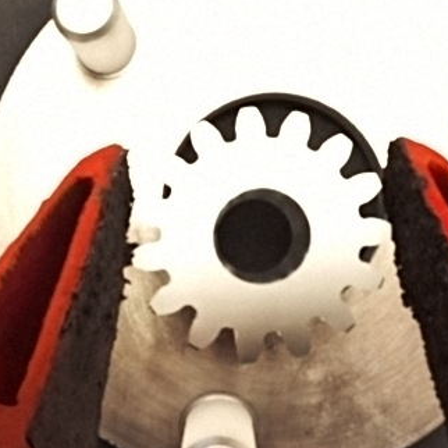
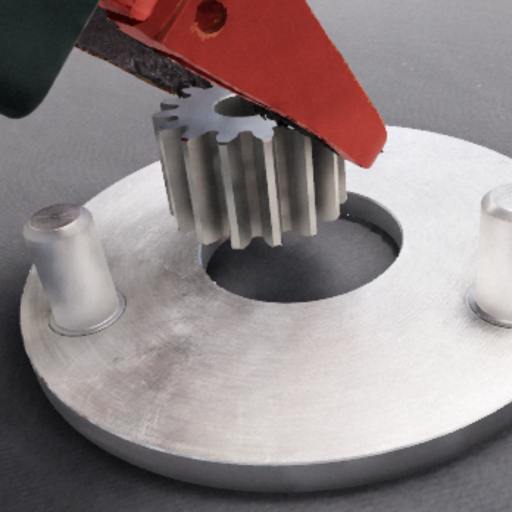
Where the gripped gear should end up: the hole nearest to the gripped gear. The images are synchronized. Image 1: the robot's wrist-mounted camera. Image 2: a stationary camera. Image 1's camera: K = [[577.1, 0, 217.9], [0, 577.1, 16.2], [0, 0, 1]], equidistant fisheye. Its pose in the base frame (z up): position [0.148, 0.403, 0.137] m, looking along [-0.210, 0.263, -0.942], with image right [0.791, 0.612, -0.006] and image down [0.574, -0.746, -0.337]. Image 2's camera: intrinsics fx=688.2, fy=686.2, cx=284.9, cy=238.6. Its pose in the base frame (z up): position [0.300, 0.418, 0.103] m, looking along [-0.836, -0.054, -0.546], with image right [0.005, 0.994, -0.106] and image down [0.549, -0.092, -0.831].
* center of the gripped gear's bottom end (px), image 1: [254, 236]
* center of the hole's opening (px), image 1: [276, 202]
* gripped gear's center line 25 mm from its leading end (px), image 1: [262, 235]
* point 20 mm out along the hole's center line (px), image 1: [286, 199]
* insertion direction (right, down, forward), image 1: [0.01, 0.34, 0.94]
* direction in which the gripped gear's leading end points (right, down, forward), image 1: [0.01, 0.37, 0.93]
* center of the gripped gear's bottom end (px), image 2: [258, 202]
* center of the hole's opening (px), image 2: [300, 238]
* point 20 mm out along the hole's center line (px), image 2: [292, 168]
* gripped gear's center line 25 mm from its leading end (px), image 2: [247, 105]
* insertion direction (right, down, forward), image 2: [0.11, 0.83, 0.55]
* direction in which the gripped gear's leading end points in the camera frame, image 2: [0.08, 0.85, 0.52]
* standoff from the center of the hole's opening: 11 mm
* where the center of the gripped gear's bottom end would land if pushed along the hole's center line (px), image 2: [264, 241]
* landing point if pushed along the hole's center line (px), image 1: [251, 234]
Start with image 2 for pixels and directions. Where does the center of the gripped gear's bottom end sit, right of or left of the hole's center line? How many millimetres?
left, 9 mm
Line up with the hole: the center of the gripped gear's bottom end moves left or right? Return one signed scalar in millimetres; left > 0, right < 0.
-9
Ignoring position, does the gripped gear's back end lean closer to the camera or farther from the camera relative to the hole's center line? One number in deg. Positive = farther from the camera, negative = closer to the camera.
1.5
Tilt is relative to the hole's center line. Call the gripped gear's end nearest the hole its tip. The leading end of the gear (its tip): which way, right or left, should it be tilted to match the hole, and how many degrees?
Right, 1.7°
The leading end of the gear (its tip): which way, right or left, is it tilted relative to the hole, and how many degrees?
Left, 1.7°
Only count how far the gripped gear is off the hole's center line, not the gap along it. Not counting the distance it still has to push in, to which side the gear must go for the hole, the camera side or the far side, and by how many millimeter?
To the camera side, 1 mm.
